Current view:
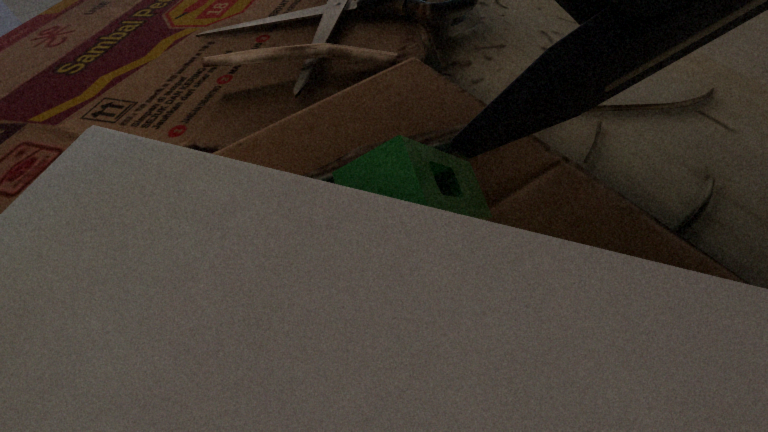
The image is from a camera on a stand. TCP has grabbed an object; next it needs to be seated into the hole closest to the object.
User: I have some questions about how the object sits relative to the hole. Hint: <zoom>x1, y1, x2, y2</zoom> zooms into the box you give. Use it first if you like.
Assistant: <zoom>250, 0, 680, 430</zoom>
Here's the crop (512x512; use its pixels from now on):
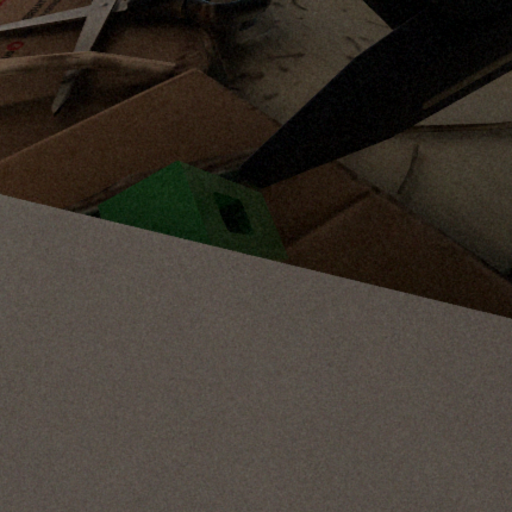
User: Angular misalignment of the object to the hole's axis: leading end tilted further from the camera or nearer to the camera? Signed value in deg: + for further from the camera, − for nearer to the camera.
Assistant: -5
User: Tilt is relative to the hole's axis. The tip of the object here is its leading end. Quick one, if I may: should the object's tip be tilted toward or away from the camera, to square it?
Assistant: Away
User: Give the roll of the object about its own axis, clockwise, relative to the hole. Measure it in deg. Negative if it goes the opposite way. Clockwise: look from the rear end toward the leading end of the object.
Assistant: 11
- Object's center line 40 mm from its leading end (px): (455, 49)
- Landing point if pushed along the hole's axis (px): (224, 191)
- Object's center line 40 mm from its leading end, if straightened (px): (470, 66)
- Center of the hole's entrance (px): (234, 214)
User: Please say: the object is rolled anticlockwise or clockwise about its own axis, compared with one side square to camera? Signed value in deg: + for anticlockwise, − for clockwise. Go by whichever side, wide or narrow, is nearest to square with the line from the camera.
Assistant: -28
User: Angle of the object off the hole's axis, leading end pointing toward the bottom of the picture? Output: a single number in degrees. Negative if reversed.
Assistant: 5
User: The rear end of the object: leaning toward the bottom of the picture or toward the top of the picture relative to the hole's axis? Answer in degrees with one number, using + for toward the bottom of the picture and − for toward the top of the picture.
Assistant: -5
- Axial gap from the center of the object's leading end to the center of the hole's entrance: 5 mm
